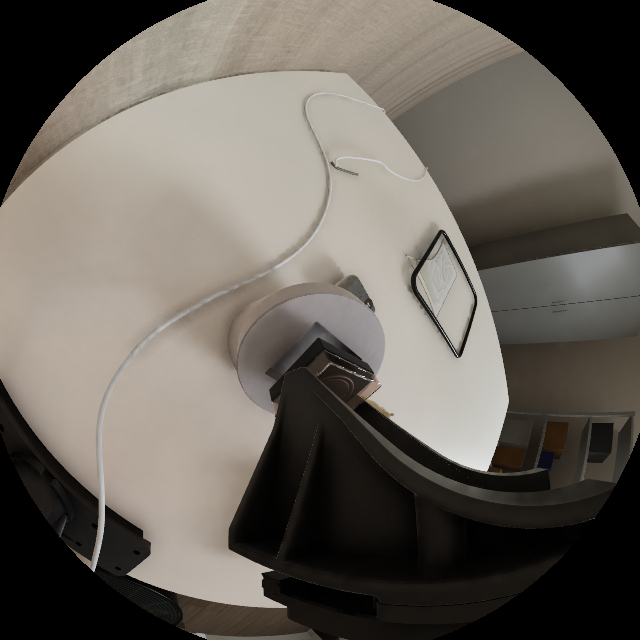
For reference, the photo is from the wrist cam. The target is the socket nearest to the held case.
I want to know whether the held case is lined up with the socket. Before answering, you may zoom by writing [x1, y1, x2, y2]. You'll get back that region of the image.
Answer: [220, 260, 410, 450]
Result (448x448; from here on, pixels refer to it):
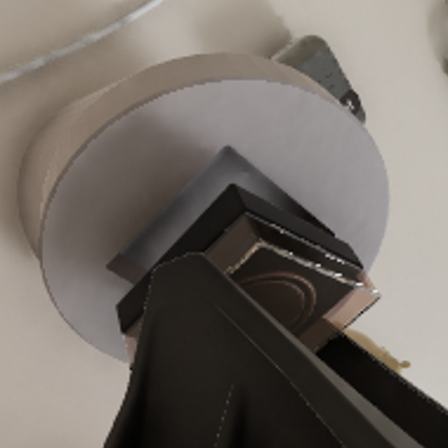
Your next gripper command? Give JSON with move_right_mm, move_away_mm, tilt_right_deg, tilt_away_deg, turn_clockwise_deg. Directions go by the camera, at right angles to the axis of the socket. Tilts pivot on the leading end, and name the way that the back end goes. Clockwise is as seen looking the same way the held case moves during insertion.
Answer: {"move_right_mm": -0.2, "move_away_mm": 1.8, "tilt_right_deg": 0, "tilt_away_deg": -9, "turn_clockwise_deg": 6}
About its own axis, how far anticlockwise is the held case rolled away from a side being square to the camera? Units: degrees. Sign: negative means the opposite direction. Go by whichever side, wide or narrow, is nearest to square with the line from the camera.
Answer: 33
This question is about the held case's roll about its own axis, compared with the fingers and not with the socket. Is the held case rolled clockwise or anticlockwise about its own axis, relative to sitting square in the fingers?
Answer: anticlockwise
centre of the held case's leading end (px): (236, 275)
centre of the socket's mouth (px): (226, 252)
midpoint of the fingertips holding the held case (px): (248, 295)
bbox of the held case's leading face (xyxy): [113, 179, 350, 342]
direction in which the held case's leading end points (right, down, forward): [-0.30, -0.55, 0.78]
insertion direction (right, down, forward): [-0.26, -0.43, 0.87]
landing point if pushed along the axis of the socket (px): (224, 247)
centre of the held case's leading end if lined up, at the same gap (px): (237, 280)
